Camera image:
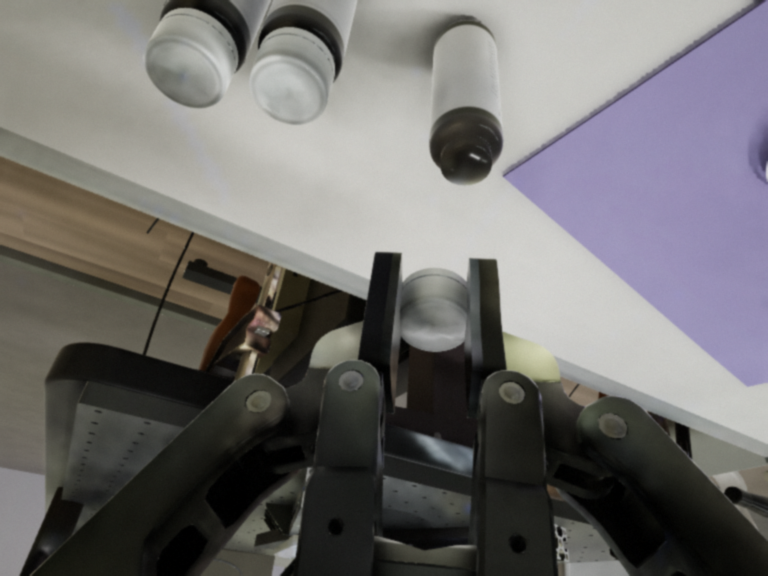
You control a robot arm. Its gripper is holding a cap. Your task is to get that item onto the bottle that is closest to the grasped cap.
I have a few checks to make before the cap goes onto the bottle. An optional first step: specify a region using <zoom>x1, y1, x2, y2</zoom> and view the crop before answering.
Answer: <zoom>260, 120, 600, 460</zoom>
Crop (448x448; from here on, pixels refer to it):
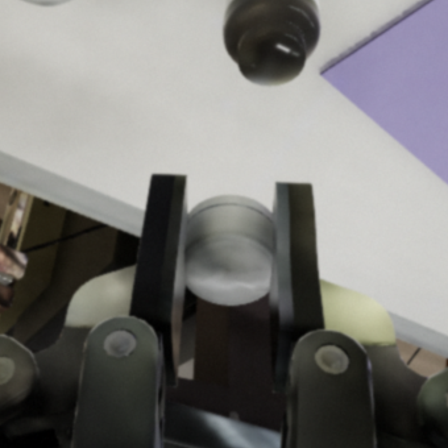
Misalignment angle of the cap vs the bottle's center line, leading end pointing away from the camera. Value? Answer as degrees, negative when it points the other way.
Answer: 16
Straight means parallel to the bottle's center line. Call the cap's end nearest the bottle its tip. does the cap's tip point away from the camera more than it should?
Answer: yes
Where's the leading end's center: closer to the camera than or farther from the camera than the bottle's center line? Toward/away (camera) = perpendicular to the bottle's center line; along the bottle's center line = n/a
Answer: farther
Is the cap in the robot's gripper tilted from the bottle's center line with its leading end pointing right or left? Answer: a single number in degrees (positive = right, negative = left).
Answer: 0
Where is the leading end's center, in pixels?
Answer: (230, 231)
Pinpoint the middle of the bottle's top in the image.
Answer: (271, 61)
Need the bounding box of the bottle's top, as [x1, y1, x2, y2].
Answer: [237, 35, 305, 86]
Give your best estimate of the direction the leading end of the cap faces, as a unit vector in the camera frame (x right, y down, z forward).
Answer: [0.11, -0.64, 0.76]
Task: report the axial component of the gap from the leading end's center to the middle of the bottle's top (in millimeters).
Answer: 39.5 mm
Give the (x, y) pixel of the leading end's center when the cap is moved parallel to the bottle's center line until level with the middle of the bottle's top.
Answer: (234, 104)
